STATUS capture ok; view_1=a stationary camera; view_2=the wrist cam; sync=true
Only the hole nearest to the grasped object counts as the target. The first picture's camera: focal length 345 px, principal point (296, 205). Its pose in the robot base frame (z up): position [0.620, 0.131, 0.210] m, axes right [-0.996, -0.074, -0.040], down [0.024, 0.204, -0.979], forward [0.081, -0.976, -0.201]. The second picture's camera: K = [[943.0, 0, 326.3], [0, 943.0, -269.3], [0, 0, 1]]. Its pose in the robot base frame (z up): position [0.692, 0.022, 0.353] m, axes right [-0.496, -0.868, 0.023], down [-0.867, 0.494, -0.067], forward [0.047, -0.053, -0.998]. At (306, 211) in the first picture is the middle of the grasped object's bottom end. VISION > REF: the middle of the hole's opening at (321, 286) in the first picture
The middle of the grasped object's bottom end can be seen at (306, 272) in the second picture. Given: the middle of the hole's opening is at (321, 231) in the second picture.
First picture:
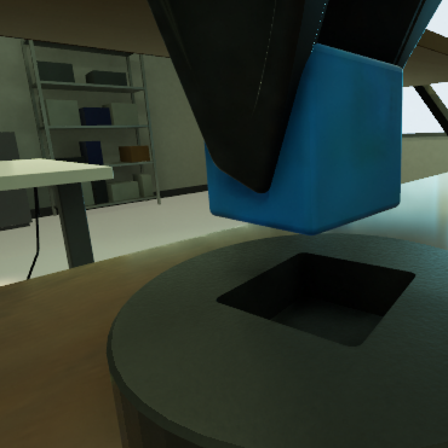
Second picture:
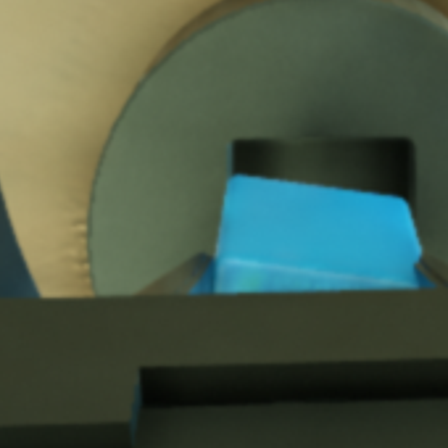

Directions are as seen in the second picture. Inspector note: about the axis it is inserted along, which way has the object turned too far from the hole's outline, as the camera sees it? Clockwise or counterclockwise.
clockwise
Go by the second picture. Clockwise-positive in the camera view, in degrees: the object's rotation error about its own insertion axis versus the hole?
9°
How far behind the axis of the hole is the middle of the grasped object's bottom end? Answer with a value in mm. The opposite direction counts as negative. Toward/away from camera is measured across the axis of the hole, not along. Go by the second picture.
-1.5
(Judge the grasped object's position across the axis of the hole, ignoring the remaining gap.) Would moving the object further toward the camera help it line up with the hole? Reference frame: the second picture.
No
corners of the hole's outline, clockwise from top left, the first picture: (211, 300), (301, 251), (418, 273), (357, 349)
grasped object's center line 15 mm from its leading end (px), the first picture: (304, 138)
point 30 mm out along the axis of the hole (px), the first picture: (317, 151)
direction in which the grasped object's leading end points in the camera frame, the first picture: [0.03, 0.98, 0.19]
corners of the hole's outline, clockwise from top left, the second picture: (227, 138), (415, 137), (416, 325), (225, 327)
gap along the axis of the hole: 17.6 mm
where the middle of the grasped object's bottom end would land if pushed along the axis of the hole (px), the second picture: (305, 223)
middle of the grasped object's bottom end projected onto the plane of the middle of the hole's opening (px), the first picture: (309, 289)
